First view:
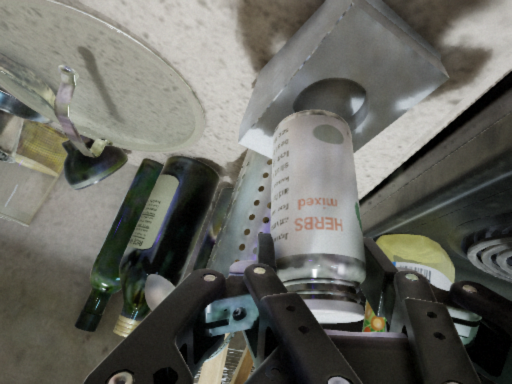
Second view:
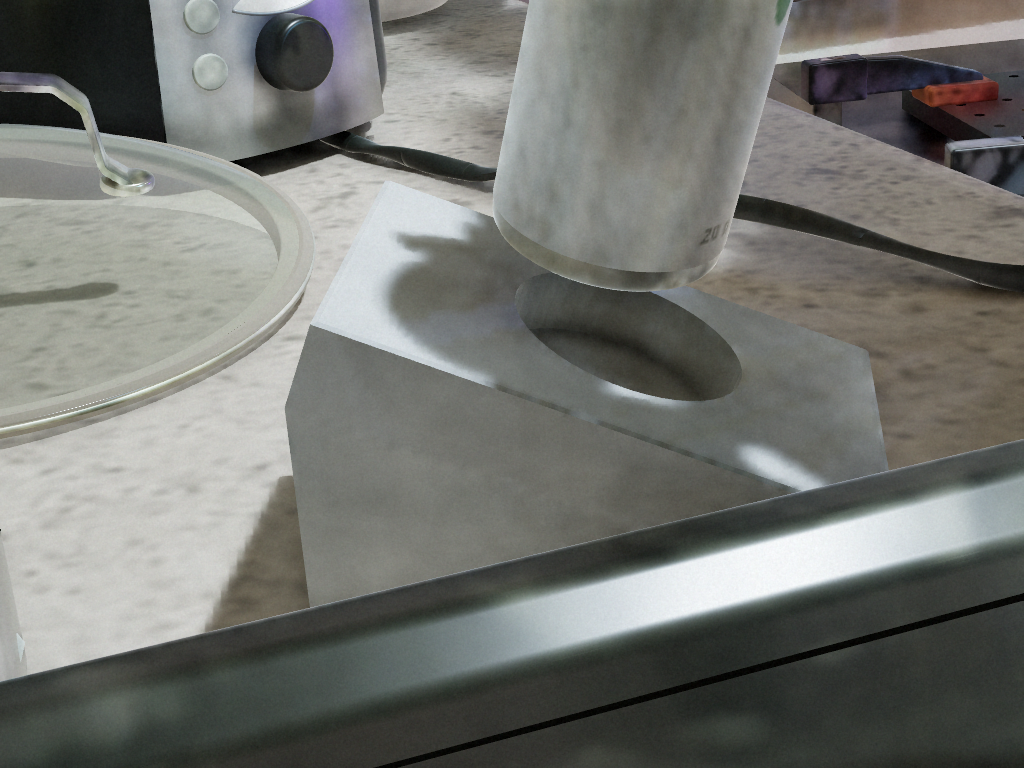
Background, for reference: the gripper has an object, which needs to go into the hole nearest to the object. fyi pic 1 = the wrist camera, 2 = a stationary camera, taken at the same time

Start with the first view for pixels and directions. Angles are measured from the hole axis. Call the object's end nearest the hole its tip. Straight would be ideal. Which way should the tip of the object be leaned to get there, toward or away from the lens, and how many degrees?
Away from the lens, 9°

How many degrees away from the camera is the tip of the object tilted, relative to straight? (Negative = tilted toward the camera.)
-9°

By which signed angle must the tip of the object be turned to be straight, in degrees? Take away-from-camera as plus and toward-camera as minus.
+9°

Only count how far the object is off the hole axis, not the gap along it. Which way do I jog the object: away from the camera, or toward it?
toward

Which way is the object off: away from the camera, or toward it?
away

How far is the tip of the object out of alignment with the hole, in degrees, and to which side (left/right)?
2 degrees, right

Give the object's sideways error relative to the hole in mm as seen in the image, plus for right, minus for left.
-12.7 mm

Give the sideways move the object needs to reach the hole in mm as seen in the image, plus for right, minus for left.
+12.7 mm

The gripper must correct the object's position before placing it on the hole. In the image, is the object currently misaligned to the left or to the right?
To the left
